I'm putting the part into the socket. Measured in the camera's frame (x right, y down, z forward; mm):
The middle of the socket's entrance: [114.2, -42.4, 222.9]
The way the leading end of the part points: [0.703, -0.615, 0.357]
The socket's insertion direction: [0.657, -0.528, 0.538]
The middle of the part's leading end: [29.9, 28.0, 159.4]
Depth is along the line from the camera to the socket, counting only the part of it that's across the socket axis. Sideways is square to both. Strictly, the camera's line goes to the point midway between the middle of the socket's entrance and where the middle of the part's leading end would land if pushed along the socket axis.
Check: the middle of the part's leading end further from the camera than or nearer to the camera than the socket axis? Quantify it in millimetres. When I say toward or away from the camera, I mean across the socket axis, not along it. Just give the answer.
further, 6 mm
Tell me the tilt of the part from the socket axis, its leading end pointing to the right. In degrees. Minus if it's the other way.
1
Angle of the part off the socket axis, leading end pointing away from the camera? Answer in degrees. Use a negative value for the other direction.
-12
